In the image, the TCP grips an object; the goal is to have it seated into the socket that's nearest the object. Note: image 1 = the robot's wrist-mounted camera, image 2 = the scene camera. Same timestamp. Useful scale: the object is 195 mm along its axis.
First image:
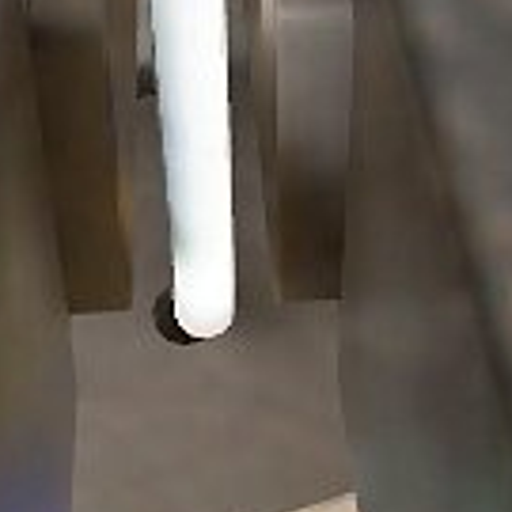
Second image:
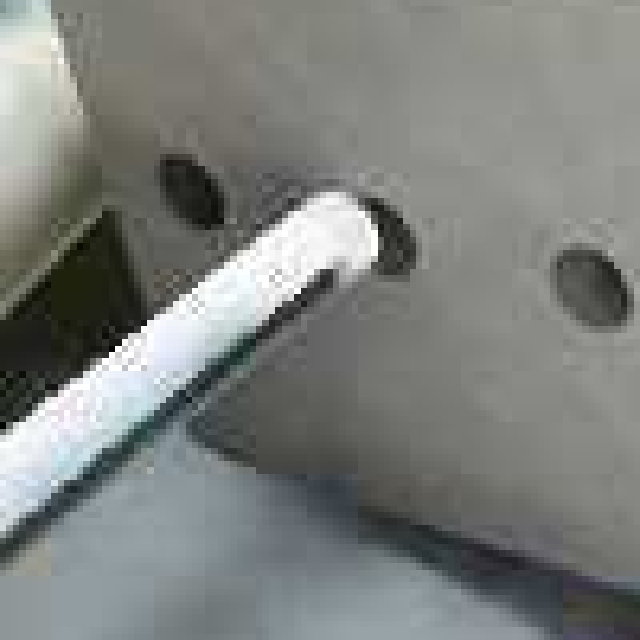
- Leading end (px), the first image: [205, 312]
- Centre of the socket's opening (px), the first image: [184, 313]
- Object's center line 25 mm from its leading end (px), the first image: [197, 198]
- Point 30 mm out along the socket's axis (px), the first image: [179, 190]
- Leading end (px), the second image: [349, 226]
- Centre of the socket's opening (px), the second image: [379, 238]
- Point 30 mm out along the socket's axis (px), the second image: [154, 394]
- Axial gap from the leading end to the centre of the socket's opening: 1.0 mm
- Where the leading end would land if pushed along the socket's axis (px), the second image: [356, 222]
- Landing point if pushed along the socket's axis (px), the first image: [205, 316]

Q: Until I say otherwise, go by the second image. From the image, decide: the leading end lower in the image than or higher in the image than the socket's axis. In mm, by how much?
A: Higher, 2.4 mm

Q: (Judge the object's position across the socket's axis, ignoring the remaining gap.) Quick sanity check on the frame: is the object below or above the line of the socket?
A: Above

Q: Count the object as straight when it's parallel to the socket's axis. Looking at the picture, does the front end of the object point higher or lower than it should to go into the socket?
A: higher

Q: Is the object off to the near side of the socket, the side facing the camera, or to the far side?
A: far

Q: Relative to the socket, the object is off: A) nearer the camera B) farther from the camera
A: B

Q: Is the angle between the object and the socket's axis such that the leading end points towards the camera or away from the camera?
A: Towards

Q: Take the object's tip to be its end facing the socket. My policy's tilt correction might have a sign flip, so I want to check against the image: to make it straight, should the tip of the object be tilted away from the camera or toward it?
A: The tip should be tilted away from the camera.

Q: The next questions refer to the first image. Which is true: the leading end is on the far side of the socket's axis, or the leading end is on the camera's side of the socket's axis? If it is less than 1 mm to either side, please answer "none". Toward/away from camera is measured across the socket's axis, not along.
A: none
